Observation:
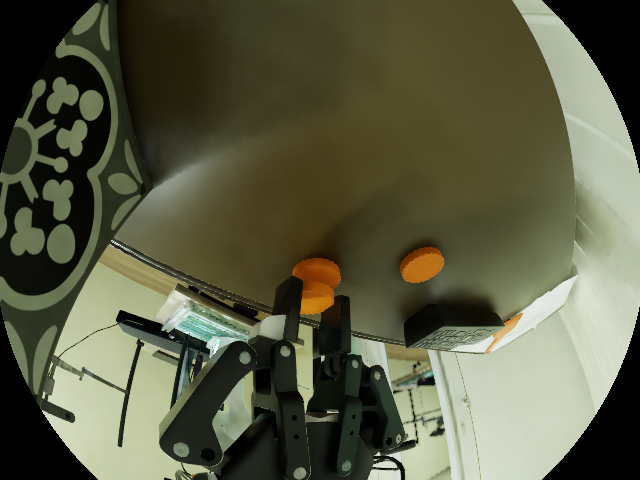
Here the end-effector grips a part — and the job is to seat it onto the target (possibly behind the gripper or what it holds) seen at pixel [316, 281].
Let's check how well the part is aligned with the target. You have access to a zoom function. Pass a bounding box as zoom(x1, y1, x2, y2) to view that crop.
zoom(250, 220, 370, 340)
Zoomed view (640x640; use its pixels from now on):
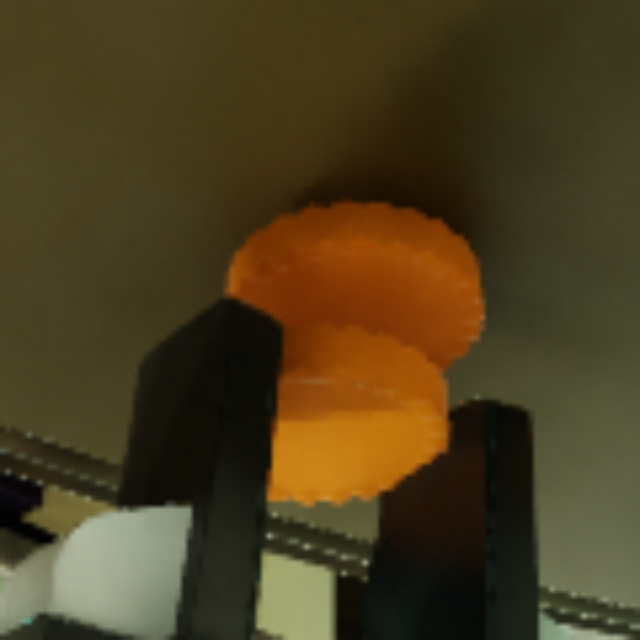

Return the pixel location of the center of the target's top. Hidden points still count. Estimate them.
(355, 325)

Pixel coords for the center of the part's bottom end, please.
(312, 396)

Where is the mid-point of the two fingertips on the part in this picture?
(337, 382)

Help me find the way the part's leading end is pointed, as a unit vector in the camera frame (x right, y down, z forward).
[-0.03, -0.70, 0.71]

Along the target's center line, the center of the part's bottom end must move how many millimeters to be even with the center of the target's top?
9.3 mm

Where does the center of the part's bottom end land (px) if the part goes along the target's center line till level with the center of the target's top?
(312, 334)

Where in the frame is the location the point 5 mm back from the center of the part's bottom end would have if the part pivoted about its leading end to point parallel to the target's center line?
(313, 432)

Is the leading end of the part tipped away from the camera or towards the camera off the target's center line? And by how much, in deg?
1° towards

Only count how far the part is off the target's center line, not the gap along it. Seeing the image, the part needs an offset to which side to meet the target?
The right

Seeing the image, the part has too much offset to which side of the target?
The left

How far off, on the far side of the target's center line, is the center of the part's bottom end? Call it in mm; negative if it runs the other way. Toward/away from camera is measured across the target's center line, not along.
+1.7
